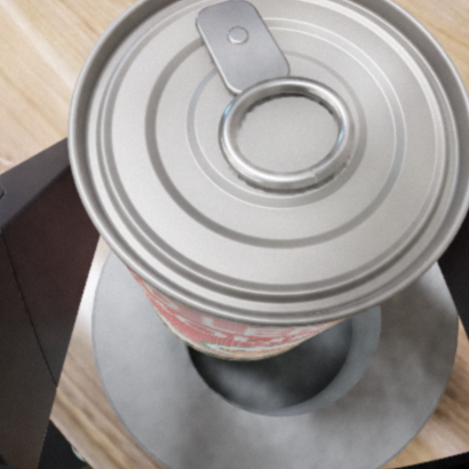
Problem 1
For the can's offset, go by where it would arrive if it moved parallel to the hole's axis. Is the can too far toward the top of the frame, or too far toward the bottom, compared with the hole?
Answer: Too far toward the top

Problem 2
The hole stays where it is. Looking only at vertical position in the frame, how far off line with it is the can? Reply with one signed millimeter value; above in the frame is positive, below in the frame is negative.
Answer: +19 mm

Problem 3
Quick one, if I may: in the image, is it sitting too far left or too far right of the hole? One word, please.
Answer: left

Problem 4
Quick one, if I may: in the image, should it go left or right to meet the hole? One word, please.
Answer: right

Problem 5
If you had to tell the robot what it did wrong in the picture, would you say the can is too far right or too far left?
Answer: I'd say it's too far left.
